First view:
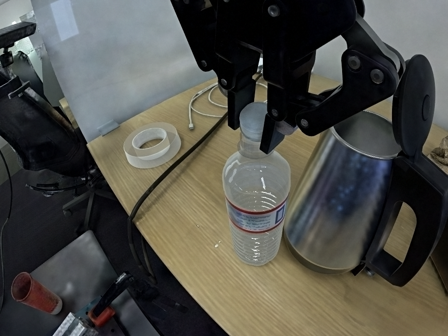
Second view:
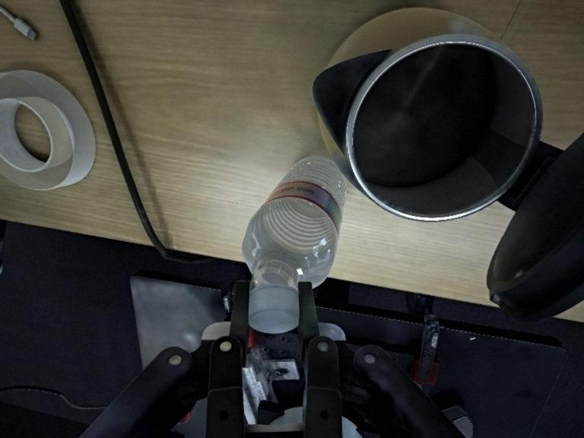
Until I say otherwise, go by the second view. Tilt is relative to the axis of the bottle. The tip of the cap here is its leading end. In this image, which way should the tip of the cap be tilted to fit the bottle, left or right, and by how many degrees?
Right, 18 degrees
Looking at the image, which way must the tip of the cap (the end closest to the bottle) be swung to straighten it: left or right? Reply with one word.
right
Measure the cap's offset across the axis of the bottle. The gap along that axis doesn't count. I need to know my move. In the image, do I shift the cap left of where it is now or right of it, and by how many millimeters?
Left of it, 3.5 mm
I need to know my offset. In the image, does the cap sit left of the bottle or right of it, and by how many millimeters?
Right of it, 3.5 mm
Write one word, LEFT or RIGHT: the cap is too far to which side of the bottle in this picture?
RIGHT
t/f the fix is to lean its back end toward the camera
true
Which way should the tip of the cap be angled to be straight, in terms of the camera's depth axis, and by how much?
Away from the camera, 17°
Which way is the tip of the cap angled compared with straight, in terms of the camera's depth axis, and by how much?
Toward the camera, 17°
